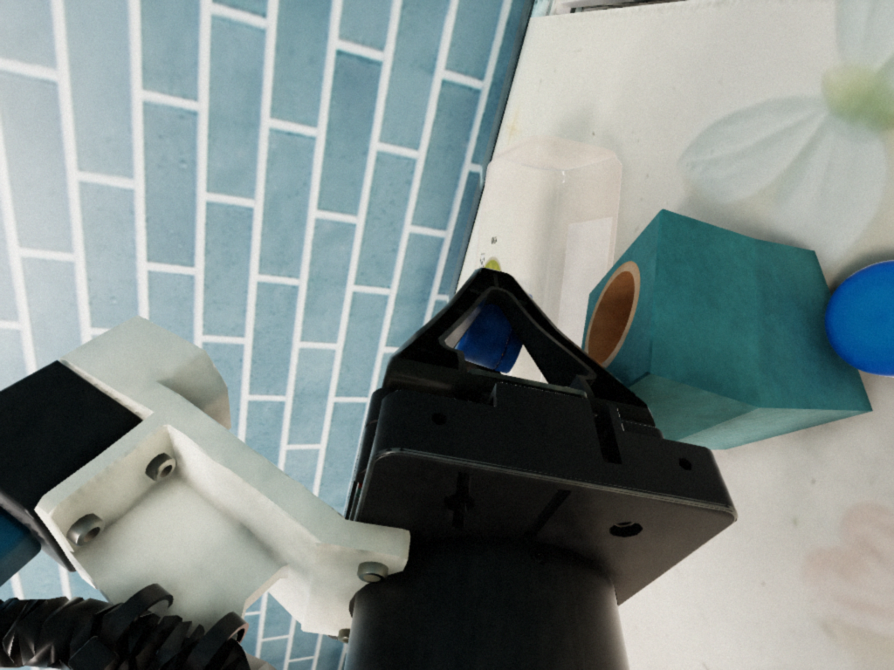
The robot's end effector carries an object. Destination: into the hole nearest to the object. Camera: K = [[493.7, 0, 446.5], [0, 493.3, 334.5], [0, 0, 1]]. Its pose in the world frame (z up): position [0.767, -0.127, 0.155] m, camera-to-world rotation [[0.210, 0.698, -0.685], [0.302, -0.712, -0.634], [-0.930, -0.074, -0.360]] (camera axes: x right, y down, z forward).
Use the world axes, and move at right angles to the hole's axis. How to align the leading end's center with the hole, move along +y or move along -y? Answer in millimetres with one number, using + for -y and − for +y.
-23.7
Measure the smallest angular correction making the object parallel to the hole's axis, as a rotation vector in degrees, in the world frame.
[0, 0, 0]
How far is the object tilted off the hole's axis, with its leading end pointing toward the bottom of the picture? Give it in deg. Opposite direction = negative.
-0.4
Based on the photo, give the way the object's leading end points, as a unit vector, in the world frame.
[0.38, 0.06, -0.92]
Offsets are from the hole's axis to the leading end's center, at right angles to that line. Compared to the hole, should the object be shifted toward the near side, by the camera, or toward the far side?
Toward the near side, 20.6 mm.
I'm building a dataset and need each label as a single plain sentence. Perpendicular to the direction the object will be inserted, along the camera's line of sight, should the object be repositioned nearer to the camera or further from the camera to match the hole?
It should be repositioned nearer to the camera.
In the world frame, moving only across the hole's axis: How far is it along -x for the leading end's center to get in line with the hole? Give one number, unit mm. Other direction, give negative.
-7.5
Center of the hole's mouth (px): [609, 318]
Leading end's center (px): [518, 334]
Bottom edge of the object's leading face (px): [505, 373]
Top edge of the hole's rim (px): [625, 271]
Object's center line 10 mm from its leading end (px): [492, 326]
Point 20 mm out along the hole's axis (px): [551, 299]
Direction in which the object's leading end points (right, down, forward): [0.96, 0.29, 0.03]
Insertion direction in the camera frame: [0.95, 0.30, 0.03]
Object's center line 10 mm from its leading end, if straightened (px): [492, 325]
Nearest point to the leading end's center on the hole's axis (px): [542, 296]
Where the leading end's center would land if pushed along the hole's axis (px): [577, 352]
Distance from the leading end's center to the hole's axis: 25.2 mm
